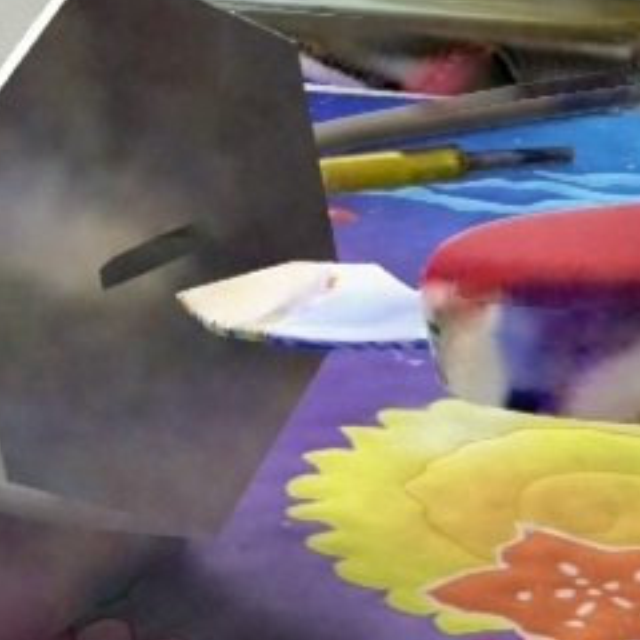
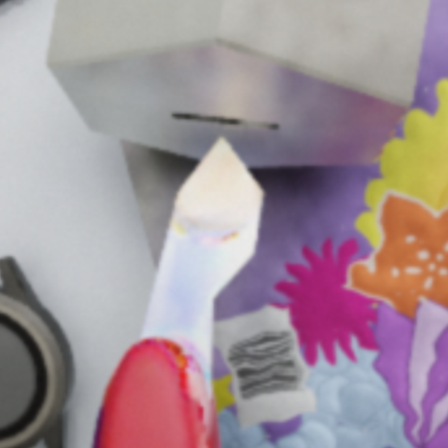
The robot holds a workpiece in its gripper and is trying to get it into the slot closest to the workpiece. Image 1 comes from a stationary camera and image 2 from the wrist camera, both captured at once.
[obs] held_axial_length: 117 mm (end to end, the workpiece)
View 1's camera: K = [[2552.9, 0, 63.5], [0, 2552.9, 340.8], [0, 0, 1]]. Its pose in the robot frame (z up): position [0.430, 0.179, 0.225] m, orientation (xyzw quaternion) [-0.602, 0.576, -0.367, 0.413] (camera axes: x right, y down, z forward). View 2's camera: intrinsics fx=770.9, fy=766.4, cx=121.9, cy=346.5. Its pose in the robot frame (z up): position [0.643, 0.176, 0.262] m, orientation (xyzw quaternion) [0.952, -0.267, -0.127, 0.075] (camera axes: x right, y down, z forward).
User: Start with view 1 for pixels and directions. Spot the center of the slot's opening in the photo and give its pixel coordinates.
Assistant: x=160, y=250
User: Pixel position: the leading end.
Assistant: x=177, y=297
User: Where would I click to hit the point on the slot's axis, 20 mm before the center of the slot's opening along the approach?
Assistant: x=335, y=248
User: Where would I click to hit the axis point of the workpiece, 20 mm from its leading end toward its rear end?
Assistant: x=366, y=297
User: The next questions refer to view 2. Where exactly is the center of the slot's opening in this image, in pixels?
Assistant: x=224, y=120
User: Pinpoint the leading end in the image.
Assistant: x=222, y=137
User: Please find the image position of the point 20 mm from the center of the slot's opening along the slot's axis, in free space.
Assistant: x=201, y=255
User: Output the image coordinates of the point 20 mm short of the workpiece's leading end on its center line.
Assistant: x=210, y=268
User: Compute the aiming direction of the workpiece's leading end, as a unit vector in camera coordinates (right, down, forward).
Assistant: [0.09, -1.00, -0.01]
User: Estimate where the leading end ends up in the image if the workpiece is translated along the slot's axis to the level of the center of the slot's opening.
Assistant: x=224, y=129
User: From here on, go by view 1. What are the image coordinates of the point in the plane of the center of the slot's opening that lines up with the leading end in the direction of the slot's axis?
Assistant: x=168, y=297
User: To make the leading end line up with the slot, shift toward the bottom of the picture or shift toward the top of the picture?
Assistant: Up
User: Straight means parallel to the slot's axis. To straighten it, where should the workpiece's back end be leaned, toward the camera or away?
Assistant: It should be leaned toward the camera.
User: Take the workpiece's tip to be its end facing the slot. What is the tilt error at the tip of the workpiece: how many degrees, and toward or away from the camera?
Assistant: 4° toward the camera
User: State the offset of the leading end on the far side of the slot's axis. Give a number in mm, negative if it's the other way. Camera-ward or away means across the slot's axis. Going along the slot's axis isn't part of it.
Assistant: 1
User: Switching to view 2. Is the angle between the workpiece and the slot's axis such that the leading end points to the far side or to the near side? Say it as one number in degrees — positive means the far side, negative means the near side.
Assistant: -1
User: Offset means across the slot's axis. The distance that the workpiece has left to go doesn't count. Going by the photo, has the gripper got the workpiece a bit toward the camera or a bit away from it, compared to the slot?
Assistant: A bit away from the camera, 4 mm.
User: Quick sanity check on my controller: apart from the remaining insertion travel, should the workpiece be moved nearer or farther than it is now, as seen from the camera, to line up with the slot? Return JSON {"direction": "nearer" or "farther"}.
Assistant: {"direction": "nearer"}
